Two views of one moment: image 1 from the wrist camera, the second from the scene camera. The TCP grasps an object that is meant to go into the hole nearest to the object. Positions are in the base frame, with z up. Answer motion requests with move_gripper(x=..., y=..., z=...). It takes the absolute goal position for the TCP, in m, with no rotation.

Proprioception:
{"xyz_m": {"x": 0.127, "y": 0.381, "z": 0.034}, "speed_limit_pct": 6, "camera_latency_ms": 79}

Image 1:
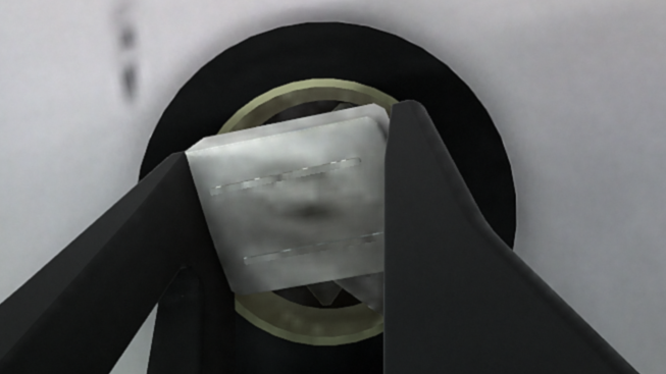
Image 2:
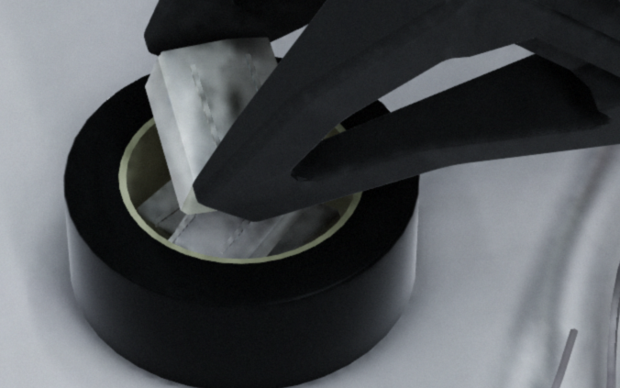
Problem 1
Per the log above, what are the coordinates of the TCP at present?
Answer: {"x": 0.127, "y": 0.381, "z": 0.034}
